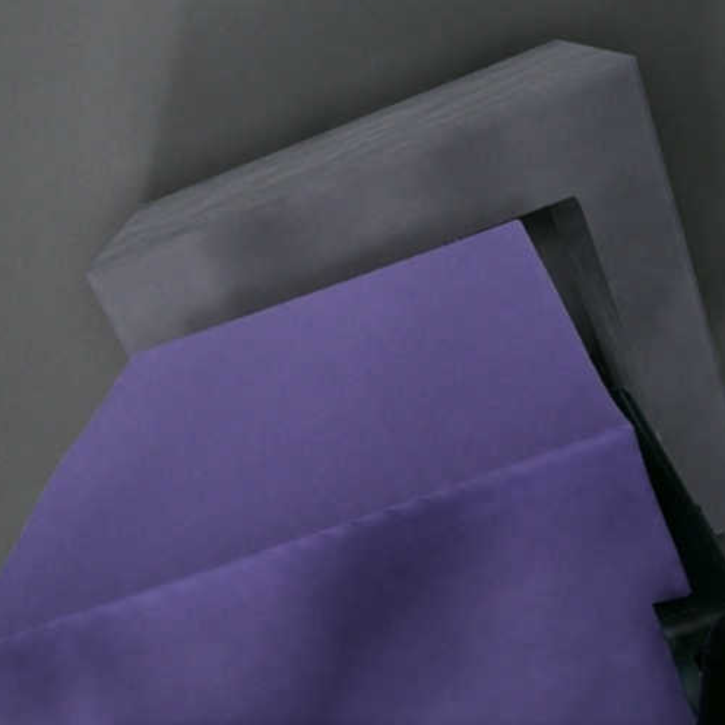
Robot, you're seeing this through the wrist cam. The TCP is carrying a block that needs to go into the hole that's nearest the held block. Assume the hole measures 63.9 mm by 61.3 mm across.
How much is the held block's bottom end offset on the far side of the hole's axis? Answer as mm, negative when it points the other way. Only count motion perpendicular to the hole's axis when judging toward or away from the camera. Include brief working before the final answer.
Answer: Leading end at x=391, y=457, hole at x=459, y=412
Gap along the axis ≈ 22.4 mm
Pushed straight in, it lands at x=381, y=394
Its miss has a component of 35.0 px closer to the camera
Scale that way ≈ 5.11 px/mm
Offset = 35.0 / 5.11 = 6.8 mm
Answer: -6.8

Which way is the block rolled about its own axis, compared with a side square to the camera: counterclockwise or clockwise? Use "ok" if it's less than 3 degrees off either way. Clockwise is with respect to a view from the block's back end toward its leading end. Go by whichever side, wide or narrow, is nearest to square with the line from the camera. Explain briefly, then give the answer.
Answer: Across its leading end, its midline runs from x=210, y=513 to x=587, y=396
Square to the camera, that would run from x=193, y=452 to x=594, y=463
So it's rolled about 21° counterclockwise
Answer: Counterclockwise

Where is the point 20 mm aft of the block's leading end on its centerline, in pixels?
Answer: x=390, y=533

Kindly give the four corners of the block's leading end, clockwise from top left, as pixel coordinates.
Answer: x=130, y=353, x=527, y=213, x=640, y=556, x=281, y=655

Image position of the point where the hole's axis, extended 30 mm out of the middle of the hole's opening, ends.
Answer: x=490, y=503

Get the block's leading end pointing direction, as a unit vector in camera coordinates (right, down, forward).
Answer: [0.07, -0.34, 0.94]

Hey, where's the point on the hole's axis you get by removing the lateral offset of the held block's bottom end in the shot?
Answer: x=481, y=477

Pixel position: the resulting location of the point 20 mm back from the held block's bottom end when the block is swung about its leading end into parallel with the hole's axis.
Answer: x=403, y=532
